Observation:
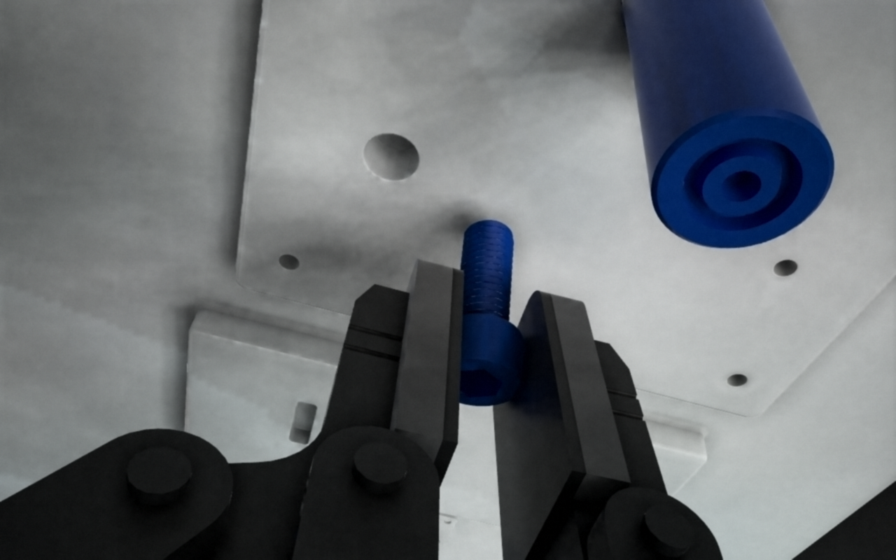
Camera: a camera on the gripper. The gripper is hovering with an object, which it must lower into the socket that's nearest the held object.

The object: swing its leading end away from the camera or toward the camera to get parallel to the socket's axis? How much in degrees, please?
7° away
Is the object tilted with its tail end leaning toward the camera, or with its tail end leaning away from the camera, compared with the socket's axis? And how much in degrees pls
7° away
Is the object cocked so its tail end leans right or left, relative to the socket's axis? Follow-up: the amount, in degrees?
1° right
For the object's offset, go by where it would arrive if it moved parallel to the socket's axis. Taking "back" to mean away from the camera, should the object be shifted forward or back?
forward
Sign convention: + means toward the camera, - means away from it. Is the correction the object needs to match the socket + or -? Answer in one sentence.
The correction is +.
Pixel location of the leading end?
[489, 237]
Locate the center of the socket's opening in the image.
[390, 158]
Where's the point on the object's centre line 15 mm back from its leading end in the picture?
[482, 310]
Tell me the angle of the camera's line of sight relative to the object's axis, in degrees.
48
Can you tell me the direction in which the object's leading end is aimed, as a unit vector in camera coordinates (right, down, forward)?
[0.10, -0.77, 0.63]
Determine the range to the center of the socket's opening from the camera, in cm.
12.5 cm
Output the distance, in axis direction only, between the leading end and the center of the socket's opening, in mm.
5.7
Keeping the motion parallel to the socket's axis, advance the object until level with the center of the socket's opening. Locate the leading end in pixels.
[491, 215]
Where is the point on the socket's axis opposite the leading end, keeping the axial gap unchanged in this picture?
[385, 179]
